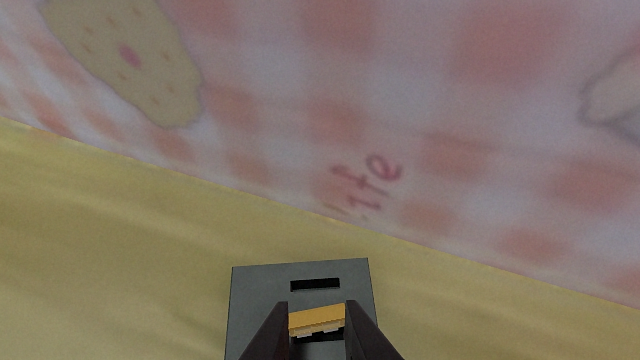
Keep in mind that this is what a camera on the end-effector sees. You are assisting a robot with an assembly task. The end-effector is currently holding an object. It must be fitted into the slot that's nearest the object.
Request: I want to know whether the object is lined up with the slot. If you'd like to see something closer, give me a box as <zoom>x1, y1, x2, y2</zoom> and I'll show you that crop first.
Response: <zoom>260, 260, 360, 360</zoom>
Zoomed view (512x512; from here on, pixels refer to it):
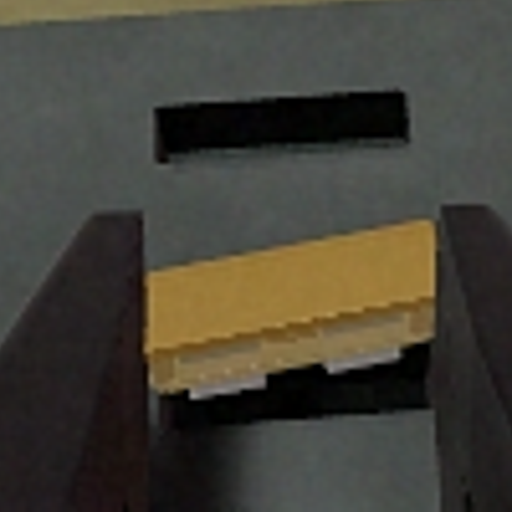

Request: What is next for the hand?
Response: Tilt the object's back end 3° down in the image, pivoting on its lower end. Turn it 7° clockwise, as seen from its back end. Move the object 0.7 mm up in the image. Then slide it straight in.

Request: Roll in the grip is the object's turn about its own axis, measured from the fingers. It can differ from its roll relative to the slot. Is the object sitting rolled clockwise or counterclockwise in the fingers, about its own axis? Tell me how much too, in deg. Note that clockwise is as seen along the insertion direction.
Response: 9° counterclockwise
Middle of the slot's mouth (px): [296, 385]
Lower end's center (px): [295, 374]
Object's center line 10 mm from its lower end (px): [290, 327]
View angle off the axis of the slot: 12°
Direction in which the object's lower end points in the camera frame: [0.03, 0.63, 0.78]

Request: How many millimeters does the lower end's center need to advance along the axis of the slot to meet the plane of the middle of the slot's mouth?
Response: Can't tell exactly when looking along the axis: probably 4 to 18 mm. A side view would settle it.
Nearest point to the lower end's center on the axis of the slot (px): [293, 363]
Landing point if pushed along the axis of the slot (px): [298, 396]
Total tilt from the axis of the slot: 3°
